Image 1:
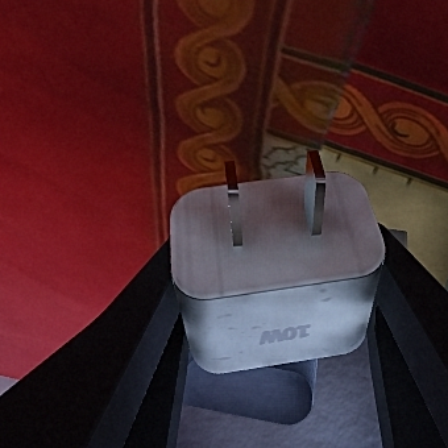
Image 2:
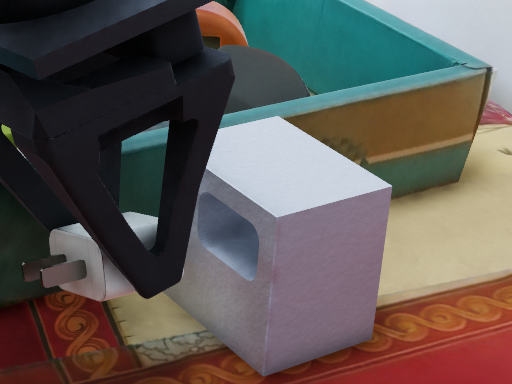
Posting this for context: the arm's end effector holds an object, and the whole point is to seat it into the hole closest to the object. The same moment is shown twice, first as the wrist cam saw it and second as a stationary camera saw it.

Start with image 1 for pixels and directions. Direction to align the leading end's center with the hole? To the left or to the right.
left
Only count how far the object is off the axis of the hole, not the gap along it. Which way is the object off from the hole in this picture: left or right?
right
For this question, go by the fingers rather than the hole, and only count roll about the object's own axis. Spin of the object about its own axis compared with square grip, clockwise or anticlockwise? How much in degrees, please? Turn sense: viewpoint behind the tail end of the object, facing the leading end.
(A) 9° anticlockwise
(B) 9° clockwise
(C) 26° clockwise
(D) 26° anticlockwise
A
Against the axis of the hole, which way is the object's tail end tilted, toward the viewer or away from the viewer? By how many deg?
1° toward
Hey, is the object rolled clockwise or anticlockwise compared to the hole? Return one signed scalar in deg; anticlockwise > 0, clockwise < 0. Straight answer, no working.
+18
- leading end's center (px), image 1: [275, 312]
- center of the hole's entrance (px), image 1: [239, 361]
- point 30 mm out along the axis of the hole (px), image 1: [233, 296]
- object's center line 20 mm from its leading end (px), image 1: [274, 260]
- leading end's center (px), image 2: [155, 245]
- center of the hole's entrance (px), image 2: [227, 235]
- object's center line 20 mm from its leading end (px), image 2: [103, 258]
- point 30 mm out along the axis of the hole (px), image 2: [151, 256]
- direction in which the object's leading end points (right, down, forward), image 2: [0.80, -0.19, 0.57]
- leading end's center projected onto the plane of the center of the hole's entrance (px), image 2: [213, 229]
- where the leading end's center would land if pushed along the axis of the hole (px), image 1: [274, 361]
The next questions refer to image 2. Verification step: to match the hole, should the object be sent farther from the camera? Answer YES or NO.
NO
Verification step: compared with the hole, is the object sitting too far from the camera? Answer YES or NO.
YES
